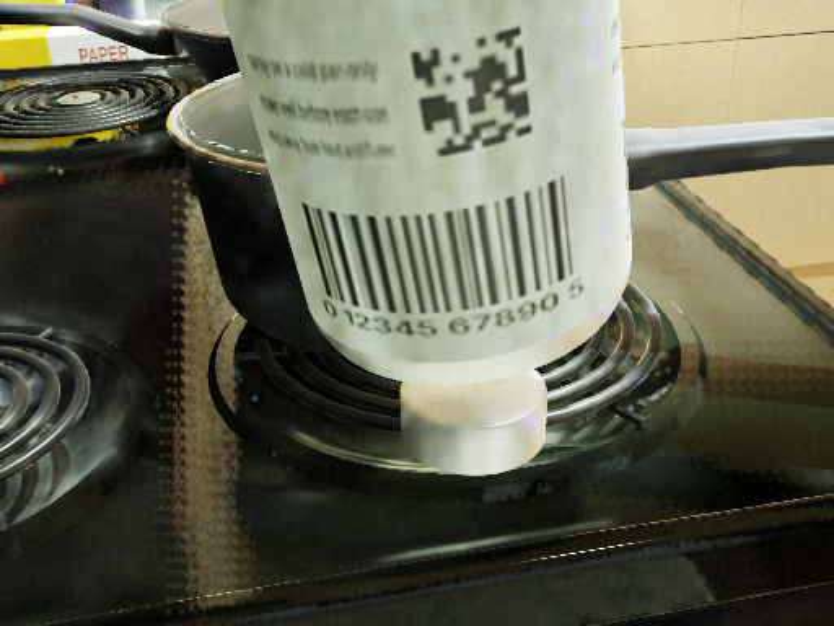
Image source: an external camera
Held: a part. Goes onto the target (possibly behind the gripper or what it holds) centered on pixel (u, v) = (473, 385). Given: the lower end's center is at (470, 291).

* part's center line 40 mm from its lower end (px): (431, 60)
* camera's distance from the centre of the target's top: 16.7 cm
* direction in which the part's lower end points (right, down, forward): [0.17, 0.81, 0.56]
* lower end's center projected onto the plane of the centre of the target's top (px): (470, 386)
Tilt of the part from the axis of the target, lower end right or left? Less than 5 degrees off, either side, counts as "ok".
right
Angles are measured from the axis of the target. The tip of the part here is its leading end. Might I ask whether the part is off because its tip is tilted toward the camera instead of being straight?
No
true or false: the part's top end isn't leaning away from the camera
true
